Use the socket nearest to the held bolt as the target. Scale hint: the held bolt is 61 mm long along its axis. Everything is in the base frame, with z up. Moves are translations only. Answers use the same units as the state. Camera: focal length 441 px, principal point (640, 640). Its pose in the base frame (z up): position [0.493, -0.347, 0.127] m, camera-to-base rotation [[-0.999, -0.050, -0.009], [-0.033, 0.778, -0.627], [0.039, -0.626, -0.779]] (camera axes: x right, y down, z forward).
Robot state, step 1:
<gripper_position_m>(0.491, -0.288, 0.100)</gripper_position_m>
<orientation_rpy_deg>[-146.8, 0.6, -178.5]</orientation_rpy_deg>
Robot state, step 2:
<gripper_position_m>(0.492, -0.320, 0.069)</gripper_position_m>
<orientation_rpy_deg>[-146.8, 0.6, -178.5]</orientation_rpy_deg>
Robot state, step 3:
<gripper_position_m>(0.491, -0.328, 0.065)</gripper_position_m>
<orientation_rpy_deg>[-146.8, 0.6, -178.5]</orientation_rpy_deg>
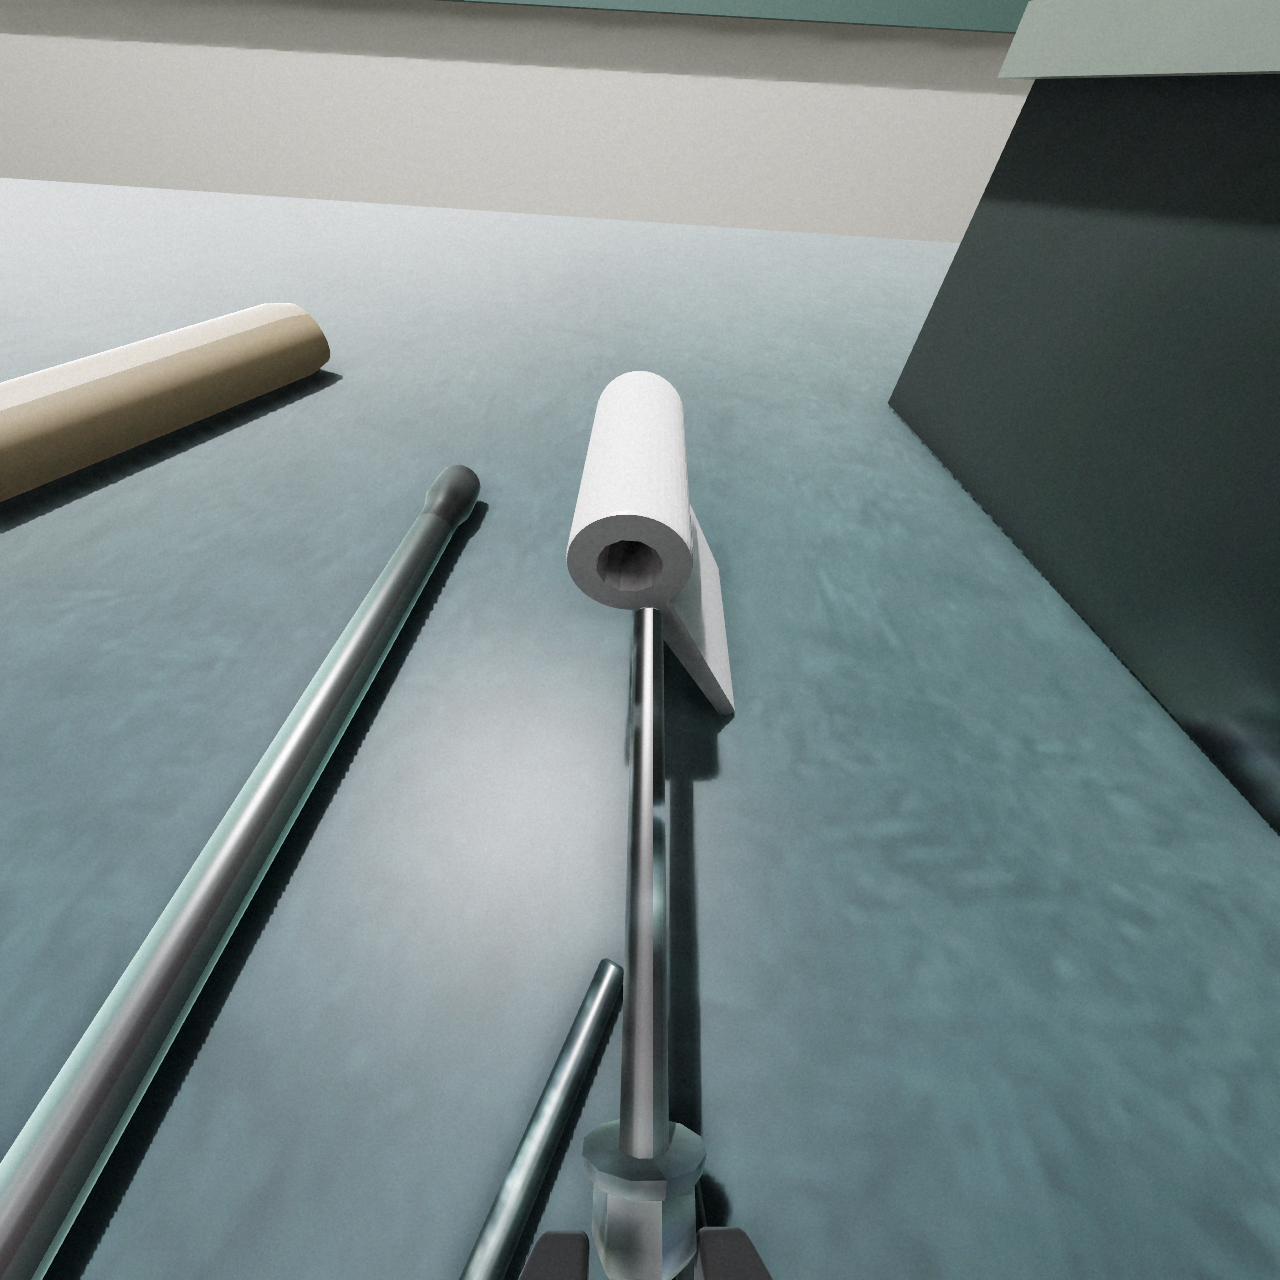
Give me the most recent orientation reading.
[-146.8, 0.6, -178.5]
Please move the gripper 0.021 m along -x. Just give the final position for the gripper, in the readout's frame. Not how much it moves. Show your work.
Now at (0.491, -0.328, 0.065)
Move by (-0.021, 0.000, 0.000)
x: 0.491 - 0.021 = 0.470
y: -0.328 + 0.000 = -0.328
z: 0.065 + 0.000 = 0.065
Answer: (0.470, -0.328, 0.065)
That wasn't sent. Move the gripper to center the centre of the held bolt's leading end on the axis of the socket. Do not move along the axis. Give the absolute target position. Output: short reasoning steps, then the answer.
Now at (0.491, -0.328, 0.065)
Move by (0.003, 0.000, 0.005)
x: 0.491 + 0.003 = 0.494
y: -0.328 + 0.000 = -0.328
z: 0.065 + 0.005 = 0.070
Answer: (0.494, -0.328, 0.070)
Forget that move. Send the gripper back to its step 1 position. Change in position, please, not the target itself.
(0.000, 0.040, 0.035)
